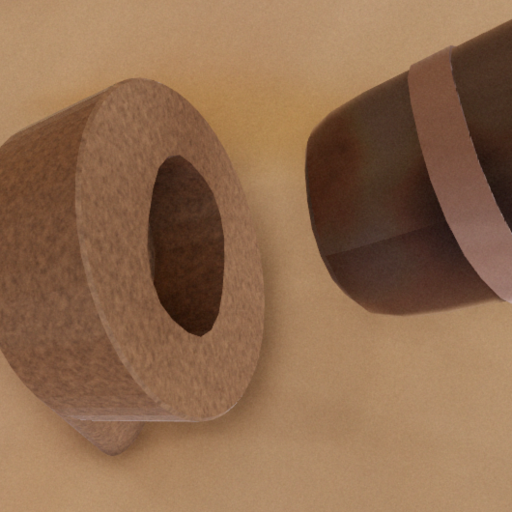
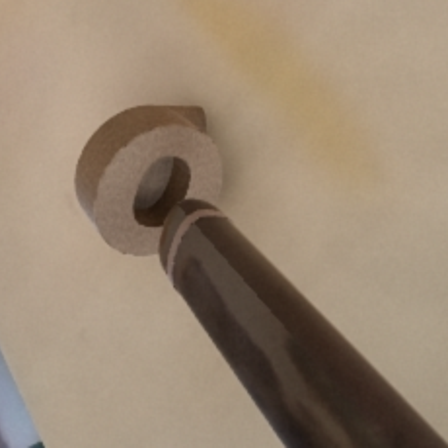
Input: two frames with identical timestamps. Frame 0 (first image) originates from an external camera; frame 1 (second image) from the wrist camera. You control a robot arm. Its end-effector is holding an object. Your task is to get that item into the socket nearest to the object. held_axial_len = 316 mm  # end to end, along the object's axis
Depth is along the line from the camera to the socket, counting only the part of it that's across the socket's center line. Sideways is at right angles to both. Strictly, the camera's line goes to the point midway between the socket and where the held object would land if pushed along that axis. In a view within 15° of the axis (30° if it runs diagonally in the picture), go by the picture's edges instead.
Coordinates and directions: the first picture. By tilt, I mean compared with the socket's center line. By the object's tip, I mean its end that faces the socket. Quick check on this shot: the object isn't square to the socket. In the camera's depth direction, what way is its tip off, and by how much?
Away from the camera, 5°
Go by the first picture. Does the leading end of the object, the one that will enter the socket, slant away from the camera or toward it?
away
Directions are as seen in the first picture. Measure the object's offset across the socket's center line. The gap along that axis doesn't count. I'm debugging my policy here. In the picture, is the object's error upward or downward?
Downward
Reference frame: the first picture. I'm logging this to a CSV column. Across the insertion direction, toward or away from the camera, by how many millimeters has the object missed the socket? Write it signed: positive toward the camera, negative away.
4.2
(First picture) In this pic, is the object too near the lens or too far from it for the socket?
Too near
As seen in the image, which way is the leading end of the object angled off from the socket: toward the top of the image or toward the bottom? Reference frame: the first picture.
bottom
